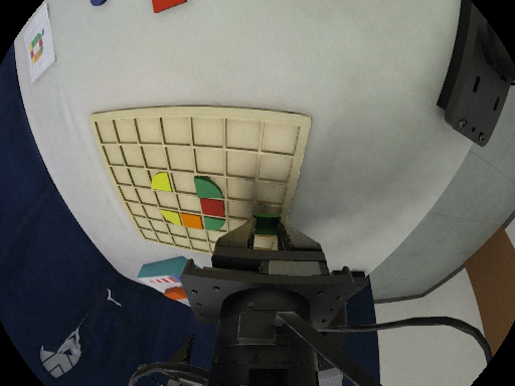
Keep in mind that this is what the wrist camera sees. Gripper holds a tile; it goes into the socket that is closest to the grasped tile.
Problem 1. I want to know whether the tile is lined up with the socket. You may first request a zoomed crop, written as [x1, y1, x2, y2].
[220, 180, 330, 290]
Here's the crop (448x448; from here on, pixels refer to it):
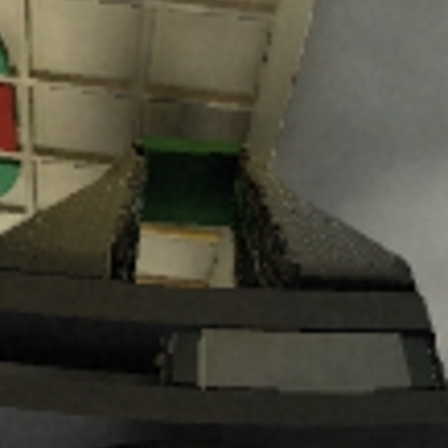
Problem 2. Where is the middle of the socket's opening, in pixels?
[192, 142]
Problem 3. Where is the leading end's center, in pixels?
[189, 177]
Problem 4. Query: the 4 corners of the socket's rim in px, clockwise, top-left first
[144, 99], [253, 112], [237, 181], [137, 169]
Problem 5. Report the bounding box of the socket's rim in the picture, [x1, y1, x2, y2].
[137, 99, 253, 181]
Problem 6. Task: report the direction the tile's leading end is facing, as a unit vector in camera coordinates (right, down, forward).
[0.04, -0.57, 0.82]
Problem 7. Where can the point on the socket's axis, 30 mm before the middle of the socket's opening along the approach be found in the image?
[183, 236]
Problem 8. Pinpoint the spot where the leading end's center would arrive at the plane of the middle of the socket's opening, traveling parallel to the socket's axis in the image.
[192, 143]
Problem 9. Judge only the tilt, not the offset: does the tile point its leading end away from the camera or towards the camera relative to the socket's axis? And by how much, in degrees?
7.3° away
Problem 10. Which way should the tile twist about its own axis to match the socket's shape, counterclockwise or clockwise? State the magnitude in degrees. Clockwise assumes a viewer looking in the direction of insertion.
1.5° clockwise
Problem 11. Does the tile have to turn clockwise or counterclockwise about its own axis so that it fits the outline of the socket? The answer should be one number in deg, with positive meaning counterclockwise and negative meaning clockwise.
-1.5
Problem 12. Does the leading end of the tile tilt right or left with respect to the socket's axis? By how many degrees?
3.3° left
